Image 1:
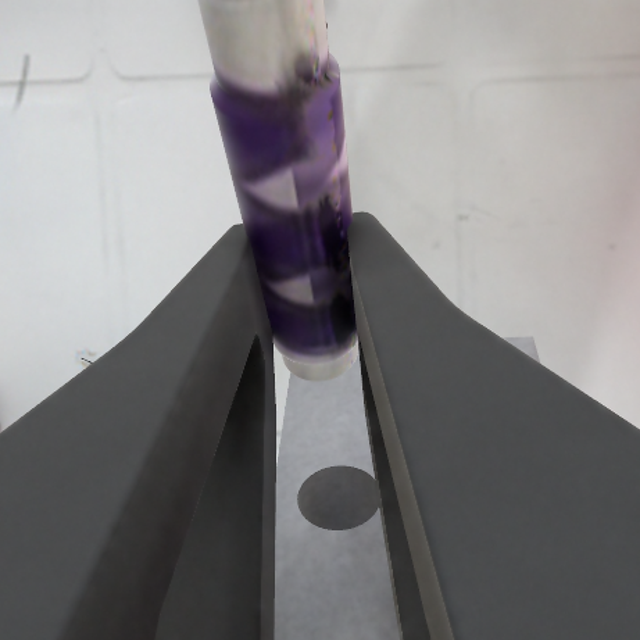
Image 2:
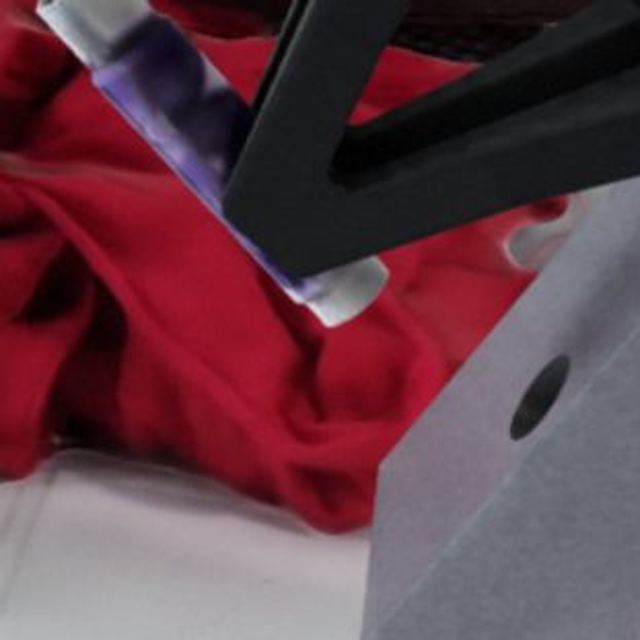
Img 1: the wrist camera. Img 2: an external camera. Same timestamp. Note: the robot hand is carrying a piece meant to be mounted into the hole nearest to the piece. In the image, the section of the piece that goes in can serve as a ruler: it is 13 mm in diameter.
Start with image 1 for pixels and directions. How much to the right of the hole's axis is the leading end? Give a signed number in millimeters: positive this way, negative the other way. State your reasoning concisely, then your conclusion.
Leading end at (320, 350), hole at (339, 496)
Gap along the axis ≈ 29.3 mm
Pushed straight in, it lands at (335, 487)
Its miss has a component of 2.4 px to the left
Scale that way ≈ 5.94 px/mm
Offset = 2.4 / 5.94 = 0.4 mm
So: -0.4
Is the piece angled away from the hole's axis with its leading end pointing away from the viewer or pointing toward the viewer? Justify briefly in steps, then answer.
If it were straight, the piece would be seen about 53° from end-on
It's seen about 37° from end-on
Its tail end leans 53 - 37 = 16° toward the viewer, so its leading end points away from the viewer
So: Away
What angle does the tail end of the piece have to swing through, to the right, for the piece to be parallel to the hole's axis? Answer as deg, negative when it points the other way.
2
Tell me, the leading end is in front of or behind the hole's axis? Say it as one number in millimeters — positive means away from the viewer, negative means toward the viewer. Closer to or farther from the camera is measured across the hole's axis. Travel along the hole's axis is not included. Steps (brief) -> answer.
Image 1: leading end at (320, 350), hole at (339, 496)
Image 2: leading end at (357, 297), hole at (539, 397)
Let g be the gap along the axis, d the offset away from image 1's camera, and s the offset to the right in image 1
s ≈ -0.4 mm
In image 1 it looks 21.0 mm out along the axis: 0.66 g + 0.75 d = 21.0
In image 2 it looks 28.0 mm out along the axis: 0.96 g + 0.09 d + 0.28 s = 28.0
Solving: g = 29.1 mm, d = 2.4 mm
So: 2.4
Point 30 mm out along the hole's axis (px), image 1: (323, 355)
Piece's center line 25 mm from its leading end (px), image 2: (234, 163)
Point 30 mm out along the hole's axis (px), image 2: (361, 281)
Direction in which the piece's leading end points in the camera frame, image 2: [0.59, 0.69, 0.42]
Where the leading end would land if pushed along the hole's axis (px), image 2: (531, 409)
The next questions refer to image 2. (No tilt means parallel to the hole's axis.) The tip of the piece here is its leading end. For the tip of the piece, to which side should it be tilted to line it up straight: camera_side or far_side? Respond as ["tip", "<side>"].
["tip", "camera_side"]
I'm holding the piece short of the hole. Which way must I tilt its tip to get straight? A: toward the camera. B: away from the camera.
A
